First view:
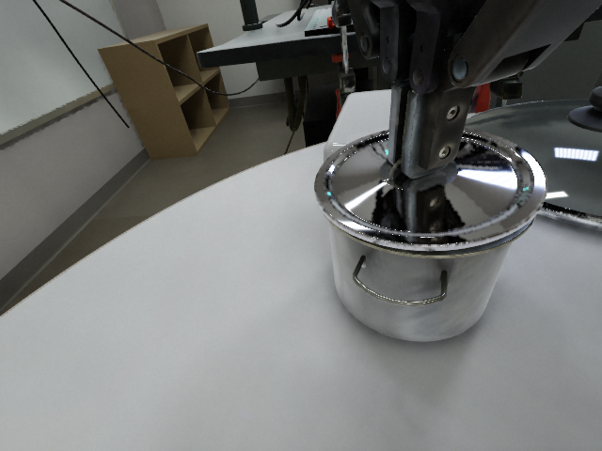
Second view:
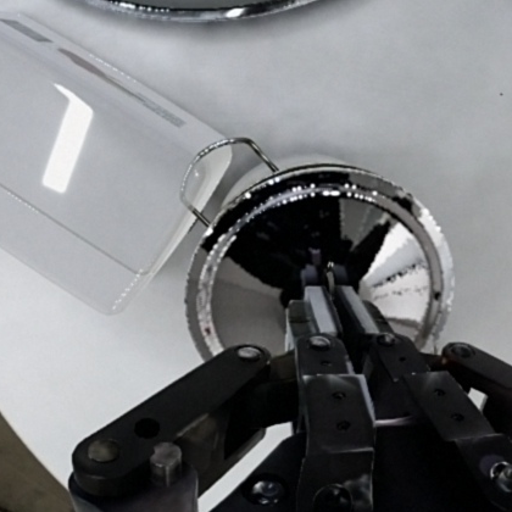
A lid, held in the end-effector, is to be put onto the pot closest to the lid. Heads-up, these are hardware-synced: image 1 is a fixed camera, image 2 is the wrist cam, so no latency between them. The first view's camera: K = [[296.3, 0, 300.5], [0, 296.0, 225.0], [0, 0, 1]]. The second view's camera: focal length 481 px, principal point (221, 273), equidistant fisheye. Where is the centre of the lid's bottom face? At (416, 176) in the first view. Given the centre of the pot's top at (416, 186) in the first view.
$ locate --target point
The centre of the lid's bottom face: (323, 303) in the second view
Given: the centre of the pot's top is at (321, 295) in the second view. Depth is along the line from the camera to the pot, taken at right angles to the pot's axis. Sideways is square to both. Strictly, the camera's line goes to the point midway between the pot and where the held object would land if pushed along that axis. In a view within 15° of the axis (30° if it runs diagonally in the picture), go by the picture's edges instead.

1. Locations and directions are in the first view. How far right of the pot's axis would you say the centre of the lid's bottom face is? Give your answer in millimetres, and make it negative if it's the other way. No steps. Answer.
-0.6
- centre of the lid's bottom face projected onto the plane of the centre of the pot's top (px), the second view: (321, 297)
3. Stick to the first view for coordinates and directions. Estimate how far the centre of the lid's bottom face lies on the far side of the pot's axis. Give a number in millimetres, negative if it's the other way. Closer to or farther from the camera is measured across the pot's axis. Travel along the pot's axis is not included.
-0.4
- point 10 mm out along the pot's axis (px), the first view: (418, 168)
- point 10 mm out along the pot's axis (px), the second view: (325, 306)
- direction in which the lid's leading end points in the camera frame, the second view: [0.04, -0.42, 0.91]
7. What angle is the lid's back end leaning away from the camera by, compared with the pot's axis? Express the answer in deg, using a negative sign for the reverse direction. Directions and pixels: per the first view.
-3.6
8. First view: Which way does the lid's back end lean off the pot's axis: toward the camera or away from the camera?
toward
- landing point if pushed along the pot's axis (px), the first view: (415, 186)
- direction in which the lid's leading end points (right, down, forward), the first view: [0.19, 0.74, 0.64]
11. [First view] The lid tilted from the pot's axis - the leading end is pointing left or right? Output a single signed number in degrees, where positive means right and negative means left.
2.4
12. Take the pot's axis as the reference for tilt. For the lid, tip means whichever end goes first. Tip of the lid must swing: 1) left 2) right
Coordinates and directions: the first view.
1
